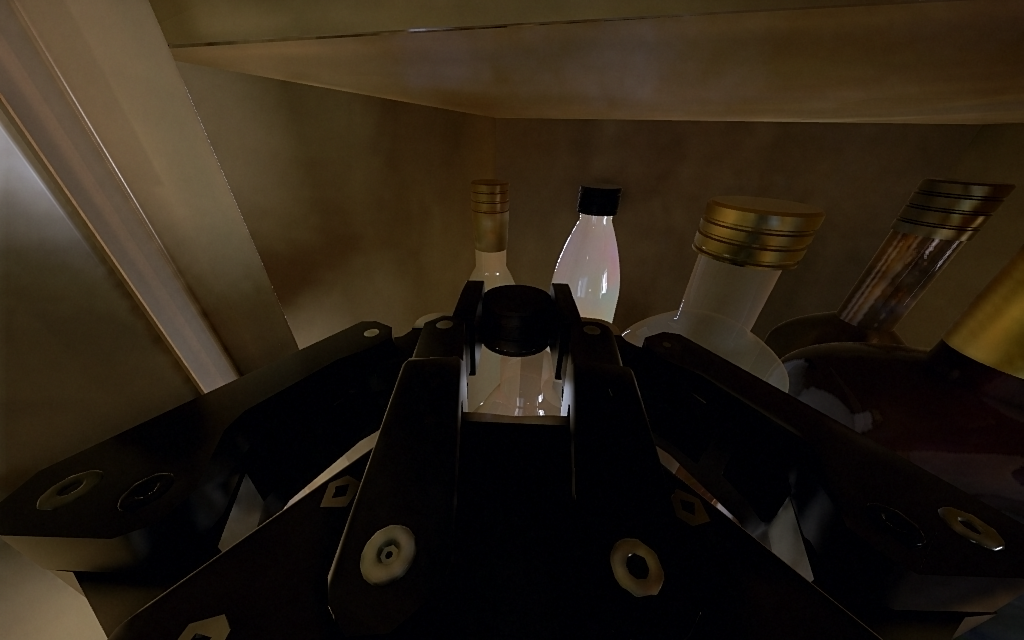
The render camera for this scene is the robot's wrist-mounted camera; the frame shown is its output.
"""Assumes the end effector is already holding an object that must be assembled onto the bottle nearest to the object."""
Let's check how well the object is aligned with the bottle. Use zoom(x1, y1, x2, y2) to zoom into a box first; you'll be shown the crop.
zoom(440, 250, 600, 410)
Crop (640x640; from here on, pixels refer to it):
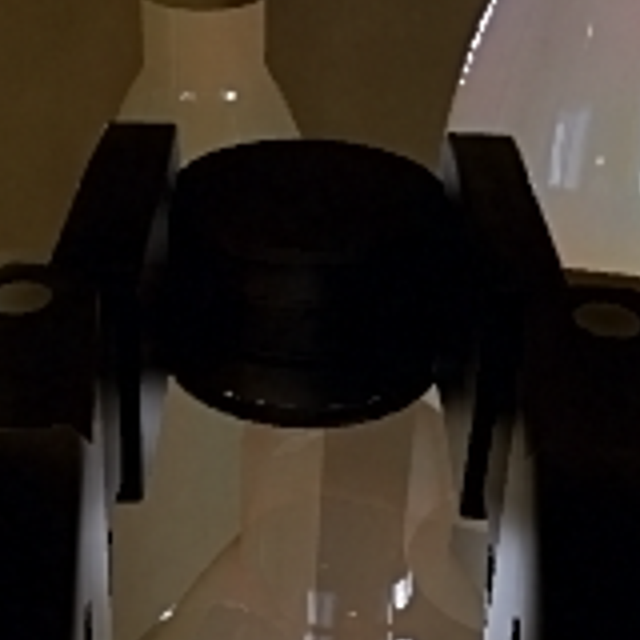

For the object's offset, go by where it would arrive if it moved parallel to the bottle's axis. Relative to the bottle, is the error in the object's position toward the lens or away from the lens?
Toward the lens

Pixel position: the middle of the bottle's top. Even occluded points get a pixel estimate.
(350, 443)

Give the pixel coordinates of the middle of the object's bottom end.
(302, 350)

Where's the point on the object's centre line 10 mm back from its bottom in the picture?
(306, 267)

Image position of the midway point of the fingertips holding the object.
(307, 217)

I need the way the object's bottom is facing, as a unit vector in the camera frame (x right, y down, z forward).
[-0.03, 0.88, 0.47]

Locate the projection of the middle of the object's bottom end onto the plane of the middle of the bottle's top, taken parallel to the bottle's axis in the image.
(298, 450)

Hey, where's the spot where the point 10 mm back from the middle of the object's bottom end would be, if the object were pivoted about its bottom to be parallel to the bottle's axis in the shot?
(305, 270)

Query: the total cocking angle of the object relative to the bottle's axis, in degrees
4°
